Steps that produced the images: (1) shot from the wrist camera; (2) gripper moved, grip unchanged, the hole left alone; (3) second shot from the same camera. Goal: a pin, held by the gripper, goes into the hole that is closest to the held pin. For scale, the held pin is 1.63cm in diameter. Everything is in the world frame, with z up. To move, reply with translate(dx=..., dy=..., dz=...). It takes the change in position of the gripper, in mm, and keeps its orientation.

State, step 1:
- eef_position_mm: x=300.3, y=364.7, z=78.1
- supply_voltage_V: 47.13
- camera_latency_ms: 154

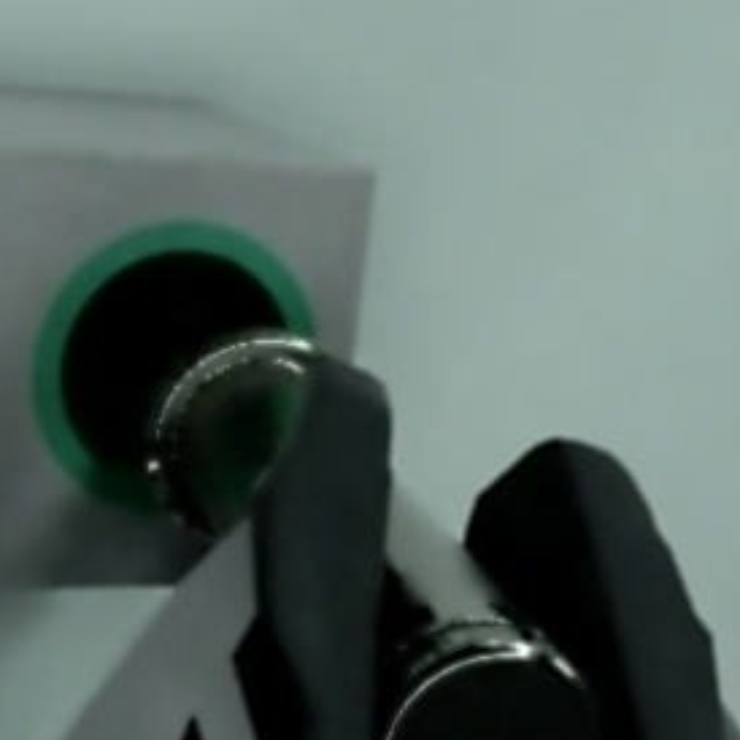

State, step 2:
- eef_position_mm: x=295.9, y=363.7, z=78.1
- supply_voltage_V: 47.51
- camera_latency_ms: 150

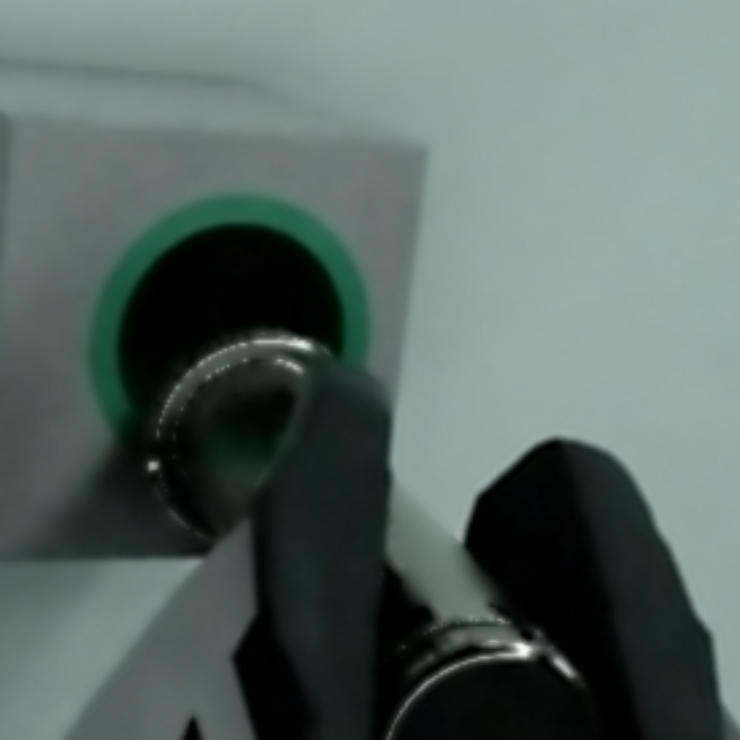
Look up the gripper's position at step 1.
x=300.3, y=364.7, z=78.1
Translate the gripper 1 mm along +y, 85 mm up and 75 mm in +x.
translate(dx=75.0, dy=1.0, dz=85.0)
